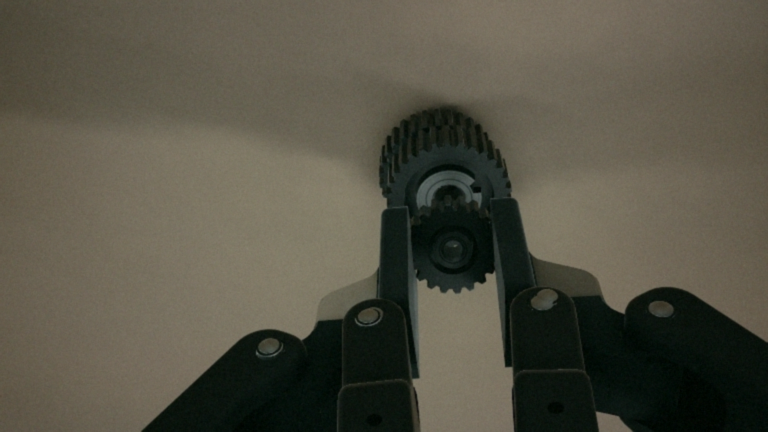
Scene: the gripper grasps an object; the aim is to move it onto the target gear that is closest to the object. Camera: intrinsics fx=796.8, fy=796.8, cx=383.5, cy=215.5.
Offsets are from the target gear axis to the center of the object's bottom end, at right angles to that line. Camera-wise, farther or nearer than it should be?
Farther

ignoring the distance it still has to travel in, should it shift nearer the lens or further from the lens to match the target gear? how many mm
nearer the lens, 3 mm

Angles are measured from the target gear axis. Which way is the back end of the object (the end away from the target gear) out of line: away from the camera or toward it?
Toward it

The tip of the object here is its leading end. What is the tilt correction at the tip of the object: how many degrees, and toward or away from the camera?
17.5° toward the camera
